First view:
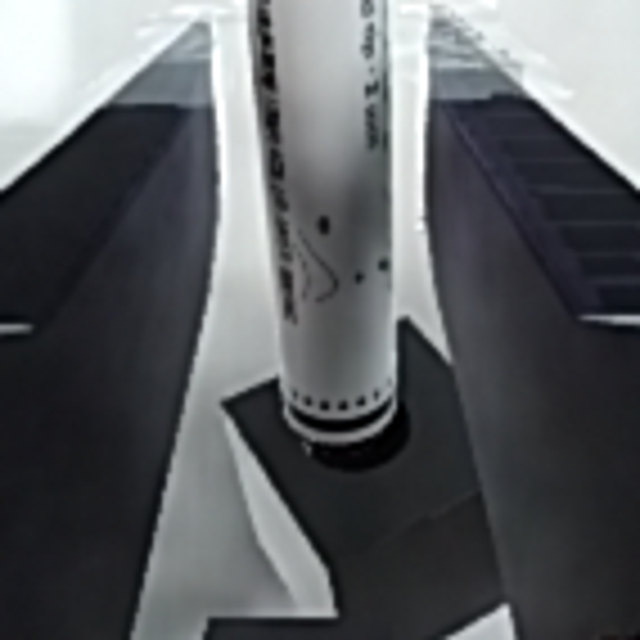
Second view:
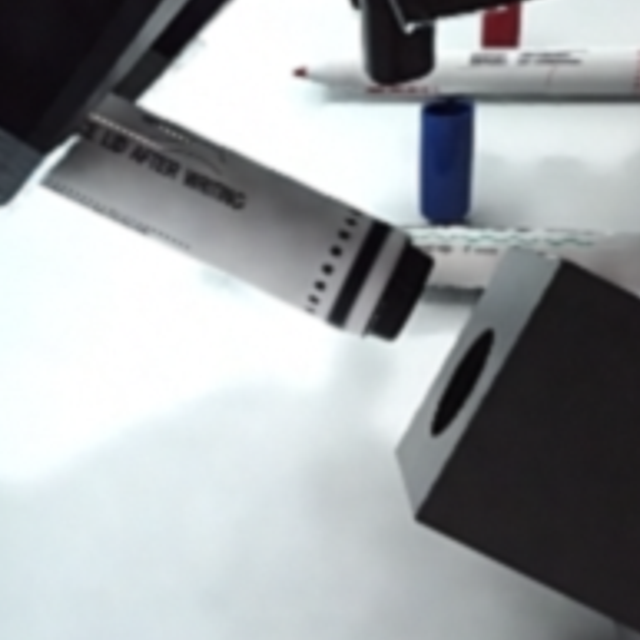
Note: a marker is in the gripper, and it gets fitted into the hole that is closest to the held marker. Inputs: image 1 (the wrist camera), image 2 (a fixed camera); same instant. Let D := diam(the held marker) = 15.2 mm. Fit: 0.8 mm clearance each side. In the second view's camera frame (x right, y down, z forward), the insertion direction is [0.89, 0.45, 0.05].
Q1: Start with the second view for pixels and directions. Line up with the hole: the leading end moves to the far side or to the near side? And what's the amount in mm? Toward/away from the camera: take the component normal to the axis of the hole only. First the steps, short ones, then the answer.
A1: The second view: leading end at (415, 302), hole at (461, 382)
The first view: leading end at (340, 426), hole at (356, 427)
Let g be the gap along the axis, d the offset away from the second view's camera, and s the offset downward in the second view
s ≈ -6.7 mm
In the second view it looks 10.3 mm out along the axis: 0.98 g + 0.2 d = 10.3
In the first view it looks -2.1 mm across the axis (right is positive): 0.89 d - 0.46 s = -2.1
Solving: g = 11.7 mm, d = -5.8 mm
=> 5.8 mm to the far side
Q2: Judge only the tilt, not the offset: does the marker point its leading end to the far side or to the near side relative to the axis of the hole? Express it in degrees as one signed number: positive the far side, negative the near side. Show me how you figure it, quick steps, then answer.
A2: If it were straight, the marker would be seen about 83° from end-on
It's seen about 88° from end-on
Its tail end leans 88 - 83 = 5° to the far side, so its leading end points to the near side
=> -5
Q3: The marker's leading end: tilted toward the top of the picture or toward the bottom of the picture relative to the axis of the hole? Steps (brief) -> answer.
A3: Leading end at (415, 302)
30 mm back along its center line: (210, 204)
If it were straight, that would be at (210, 197)
The difference has a component of 6.1 px toward the bottom of the picture
At about 7.78 px/mm, that's 6.1 / 7.78 = 0.8 mm
Its tail end leans asin(0.8 / 30) = 2° that way, so its leading end points toward the top of the picture
=> Up
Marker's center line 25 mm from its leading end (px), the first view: (333, 290)
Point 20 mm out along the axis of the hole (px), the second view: (333, 317)
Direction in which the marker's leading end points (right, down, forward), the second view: [0.90, 0.44, -0.04]
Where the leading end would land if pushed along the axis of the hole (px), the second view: (494, 342)
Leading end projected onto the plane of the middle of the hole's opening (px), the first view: (348, 474)
